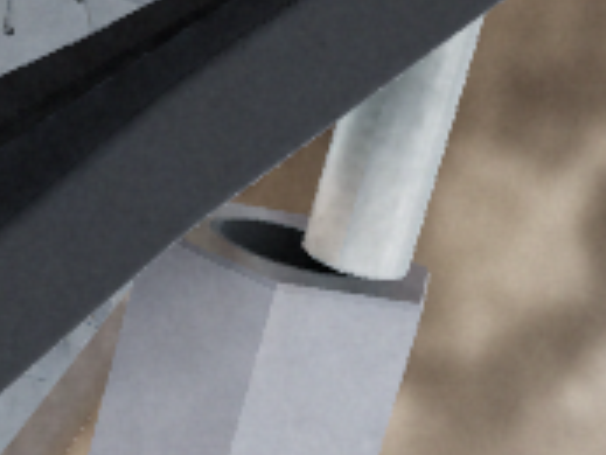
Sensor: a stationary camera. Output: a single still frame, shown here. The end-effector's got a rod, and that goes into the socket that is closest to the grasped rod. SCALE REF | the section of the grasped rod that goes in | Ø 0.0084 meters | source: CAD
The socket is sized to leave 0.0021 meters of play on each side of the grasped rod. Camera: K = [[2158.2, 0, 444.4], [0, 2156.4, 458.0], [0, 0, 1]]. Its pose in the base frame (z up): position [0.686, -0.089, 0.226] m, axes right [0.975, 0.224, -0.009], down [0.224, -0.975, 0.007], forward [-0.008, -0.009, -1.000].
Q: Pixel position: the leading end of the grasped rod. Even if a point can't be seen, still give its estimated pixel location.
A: (351, 268)
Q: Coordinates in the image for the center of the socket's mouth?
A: (294, 247)
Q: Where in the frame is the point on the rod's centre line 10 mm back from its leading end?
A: (388, 144)
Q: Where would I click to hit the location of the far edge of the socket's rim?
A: (300, 230)
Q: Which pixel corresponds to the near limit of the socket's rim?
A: (288, 265)
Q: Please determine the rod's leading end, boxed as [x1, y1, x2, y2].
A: [299, 248, 403, 288]
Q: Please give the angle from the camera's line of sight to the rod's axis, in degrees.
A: 76 degrees
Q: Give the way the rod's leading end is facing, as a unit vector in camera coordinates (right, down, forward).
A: [-0.29, 0.90, 0.32]
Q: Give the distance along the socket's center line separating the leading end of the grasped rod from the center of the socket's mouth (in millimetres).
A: 1.4 mm
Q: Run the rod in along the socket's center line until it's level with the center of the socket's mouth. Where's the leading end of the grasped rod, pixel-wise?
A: (347, 284)
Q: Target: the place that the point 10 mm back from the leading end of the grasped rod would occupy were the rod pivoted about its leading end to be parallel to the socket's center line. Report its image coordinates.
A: (387, 144)
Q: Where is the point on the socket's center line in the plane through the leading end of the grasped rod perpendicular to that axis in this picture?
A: (299, 231)
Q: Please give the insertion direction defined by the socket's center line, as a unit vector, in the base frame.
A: [-0.08, -0.95, -0.29]
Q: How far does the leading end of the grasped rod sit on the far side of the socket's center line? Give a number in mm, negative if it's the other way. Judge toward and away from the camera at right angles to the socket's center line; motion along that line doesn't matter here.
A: -7.1
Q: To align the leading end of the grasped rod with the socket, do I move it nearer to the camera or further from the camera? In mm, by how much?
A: further, 7.1 mm
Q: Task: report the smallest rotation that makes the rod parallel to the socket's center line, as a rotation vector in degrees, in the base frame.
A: [-1, 0, 0]
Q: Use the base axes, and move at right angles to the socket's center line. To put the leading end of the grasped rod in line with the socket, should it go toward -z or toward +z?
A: -z
